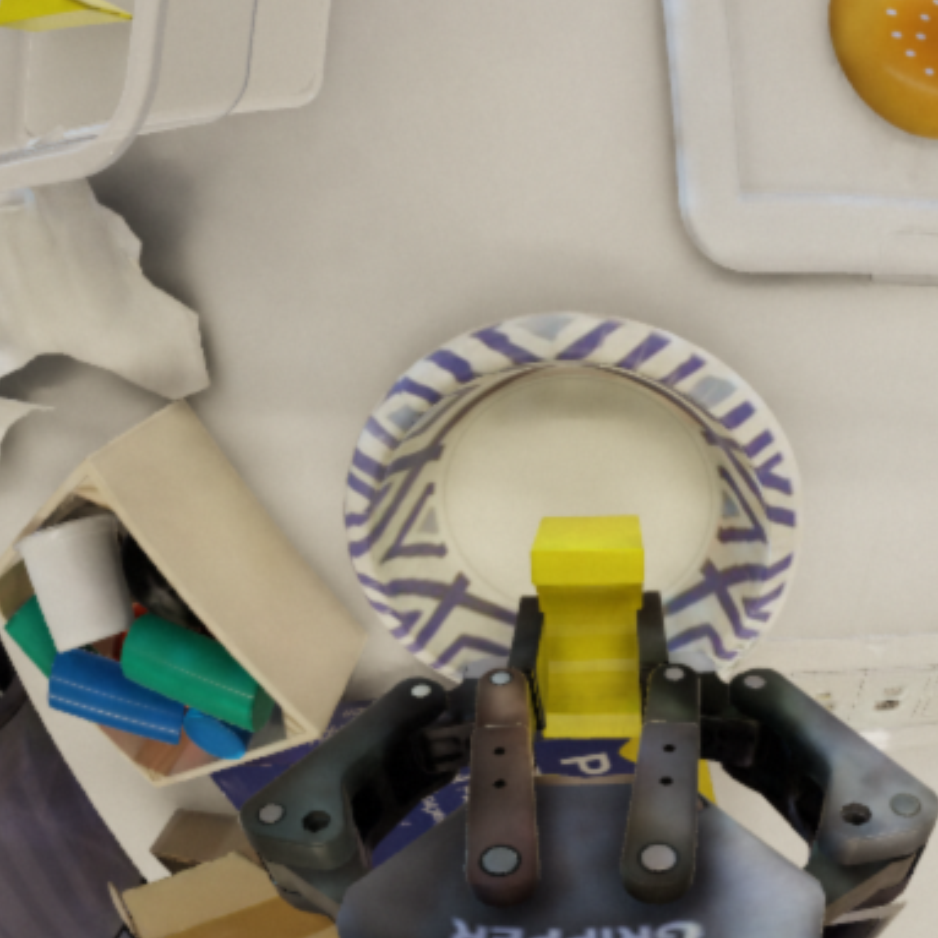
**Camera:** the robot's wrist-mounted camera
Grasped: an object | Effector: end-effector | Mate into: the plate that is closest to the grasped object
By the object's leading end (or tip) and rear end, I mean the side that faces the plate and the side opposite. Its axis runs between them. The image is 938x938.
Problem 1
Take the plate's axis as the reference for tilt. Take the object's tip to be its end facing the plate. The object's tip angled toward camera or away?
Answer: away

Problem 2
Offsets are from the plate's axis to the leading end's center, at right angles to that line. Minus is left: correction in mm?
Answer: -7.7 mm

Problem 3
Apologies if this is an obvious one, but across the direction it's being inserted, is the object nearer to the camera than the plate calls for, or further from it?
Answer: further

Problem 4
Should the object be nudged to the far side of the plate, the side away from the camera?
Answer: No

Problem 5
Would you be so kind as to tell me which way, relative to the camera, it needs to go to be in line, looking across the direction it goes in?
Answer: Toward the camera
